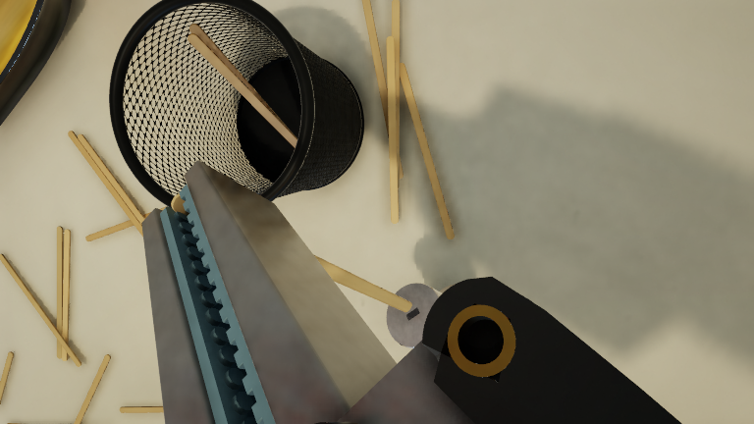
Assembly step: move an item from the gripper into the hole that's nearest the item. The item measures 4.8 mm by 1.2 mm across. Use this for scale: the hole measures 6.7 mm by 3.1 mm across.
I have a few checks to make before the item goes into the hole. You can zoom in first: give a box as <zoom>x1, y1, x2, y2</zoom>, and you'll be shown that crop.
<zoom>370, 260, 480, 370</zoom>
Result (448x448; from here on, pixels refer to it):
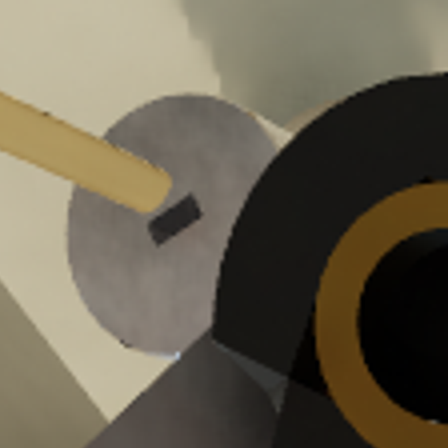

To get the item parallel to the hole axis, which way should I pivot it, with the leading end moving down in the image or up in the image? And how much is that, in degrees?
1 degree up

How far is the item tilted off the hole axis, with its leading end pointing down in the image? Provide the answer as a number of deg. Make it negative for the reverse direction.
1

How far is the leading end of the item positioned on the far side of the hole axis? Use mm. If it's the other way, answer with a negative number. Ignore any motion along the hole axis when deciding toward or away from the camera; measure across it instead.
-6

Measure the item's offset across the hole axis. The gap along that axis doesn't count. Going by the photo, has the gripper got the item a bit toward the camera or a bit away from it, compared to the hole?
A bit toward the camera, 6 mm.

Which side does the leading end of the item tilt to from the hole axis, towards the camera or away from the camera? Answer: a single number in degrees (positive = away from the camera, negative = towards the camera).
2

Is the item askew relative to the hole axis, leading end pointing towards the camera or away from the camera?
away

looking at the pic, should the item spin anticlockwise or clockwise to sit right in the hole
clockwise

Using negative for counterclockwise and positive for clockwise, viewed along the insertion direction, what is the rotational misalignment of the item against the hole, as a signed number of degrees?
-25°
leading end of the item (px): [161, 195]
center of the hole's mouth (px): [174, 220]
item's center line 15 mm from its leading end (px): [90, 162]
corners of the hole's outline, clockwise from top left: [145, 224], [192, 192], [203, 216], [156, 248]
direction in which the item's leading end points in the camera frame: [0.52, 0.39, 0.76]
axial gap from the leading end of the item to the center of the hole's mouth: 14 mm
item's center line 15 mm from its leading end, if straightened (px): [84, 162]
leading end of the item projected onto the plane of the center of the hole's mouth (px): [222, 221]
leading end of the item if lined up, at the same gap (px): [111, 194]
